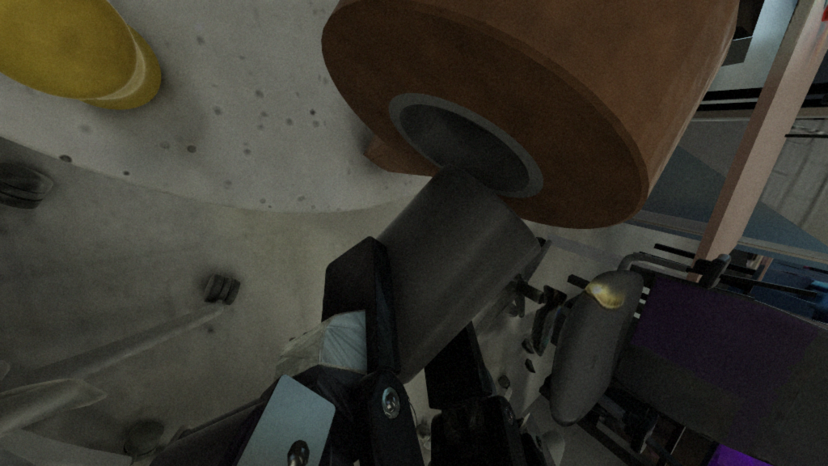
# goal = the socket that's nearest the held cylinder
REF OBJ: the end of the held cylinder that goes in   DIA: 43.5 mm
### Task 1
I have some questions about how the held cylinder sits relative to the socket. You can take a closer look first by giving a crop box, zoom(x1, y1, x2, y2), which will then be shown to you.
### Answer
zoom(310, 60, 660, 410)
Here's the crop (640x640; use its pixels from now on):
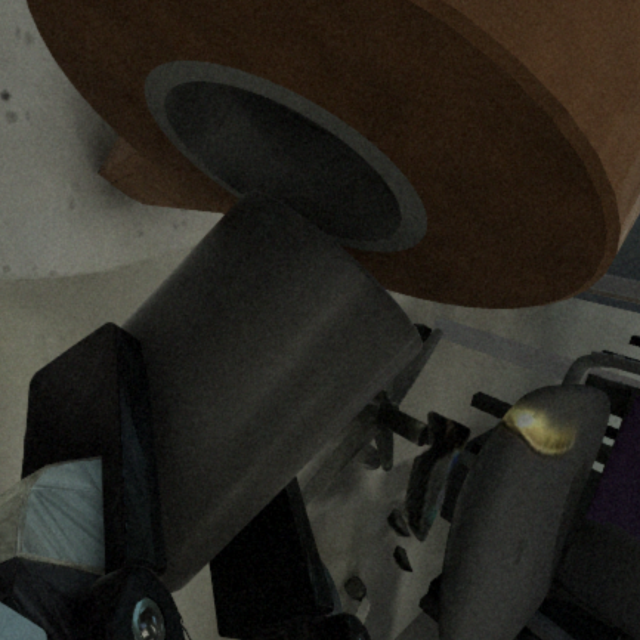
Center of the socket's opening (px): [276, 172]
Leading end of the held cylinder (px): [329, 270]
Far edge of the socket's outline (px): [267, 209]
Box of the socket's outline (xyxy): [165, 81, 400, 240]
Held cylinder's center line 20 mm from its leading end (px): [256, 345]
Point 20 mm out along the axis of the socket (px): [218, 272]
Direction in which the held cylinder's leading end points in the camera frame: [0.69, -0.72, -0.08]
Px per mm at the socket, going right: 5.8
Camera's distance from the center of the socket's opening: 9.0 cm
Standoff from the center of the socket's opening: 7.7 mm
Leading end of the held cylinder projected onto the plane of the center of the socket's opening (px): [349, 235]
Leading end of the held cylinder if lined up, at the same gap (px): [254, 211]
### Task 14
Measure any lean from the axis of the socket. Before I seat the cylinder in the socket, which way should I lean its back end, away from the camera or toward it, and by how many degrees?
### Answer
Toward the camera, by 4 degrees.
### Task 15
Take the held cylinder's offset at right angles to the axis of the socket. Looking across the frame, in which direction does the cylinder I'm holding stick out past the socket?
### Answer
To the right.
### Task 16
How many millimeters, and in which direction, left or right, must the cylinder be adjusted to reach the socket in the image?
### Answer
17.0 mm, left
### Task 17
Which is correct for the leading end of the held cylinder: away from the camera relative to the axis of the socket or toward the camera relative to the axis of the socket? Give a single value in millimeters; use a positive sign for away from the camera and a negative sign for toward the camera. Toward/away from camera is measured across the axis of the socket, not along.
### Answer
11.2
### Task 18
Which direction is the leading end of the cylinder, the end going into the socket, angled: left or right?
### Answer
right
